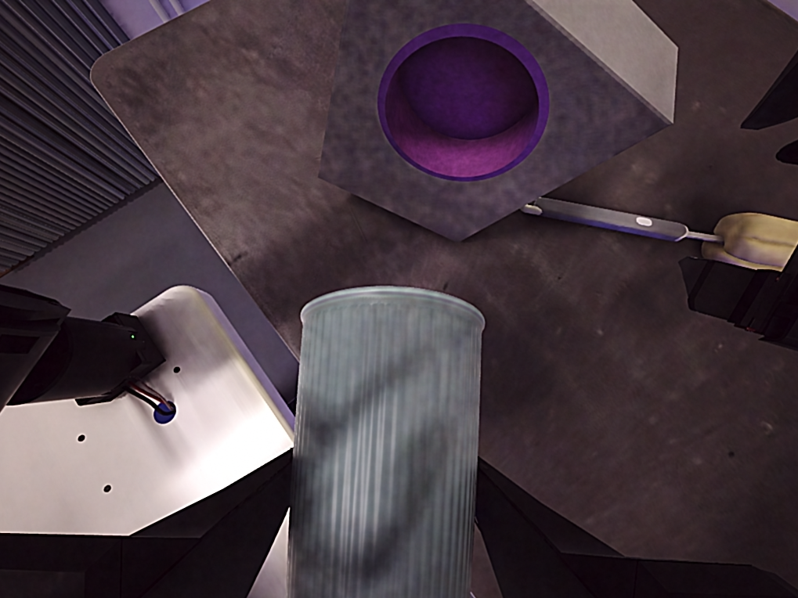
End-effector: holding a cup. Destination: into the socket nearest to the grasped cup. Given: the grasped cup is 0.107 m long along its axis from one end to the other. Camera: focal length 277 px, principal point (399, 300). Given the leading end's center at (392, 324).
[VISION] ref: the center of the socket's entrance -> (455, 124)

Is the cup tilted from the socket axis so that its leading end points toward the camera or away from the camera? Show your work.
If it were straight, the cup would be seen about 83° from end-on
It's seen about 71° from end-on
Its tail end leans 83 - 71 = 12° toward the camera, so its leading end points away from the camera
Answer: Away
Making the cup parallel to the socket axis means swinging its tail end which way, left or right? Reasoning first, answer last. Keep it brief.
Leading end at (392, 324)
50 mm back along its center line: (385, 443)
If it were straight, that would be at (360, 435)
The difference has a component of 25.6 px right
At about 2.41 px/mm, that's 25.6 / 2.41 = 10.6 mm
Its tail end leans asin(10.6 / 50) = 12° that way, so its leading end points left
Answer: Left
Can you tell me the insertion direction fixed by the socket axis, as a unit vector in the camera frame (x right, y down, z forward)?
[0.27, -0.94, 0.22]
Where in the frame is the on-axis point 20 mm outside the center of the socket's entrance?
(447, 153)
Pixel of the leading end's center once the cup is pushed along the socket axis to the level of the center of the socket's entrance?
(449, 122)
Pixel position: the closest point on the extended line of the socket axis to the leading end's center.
(400, 326)
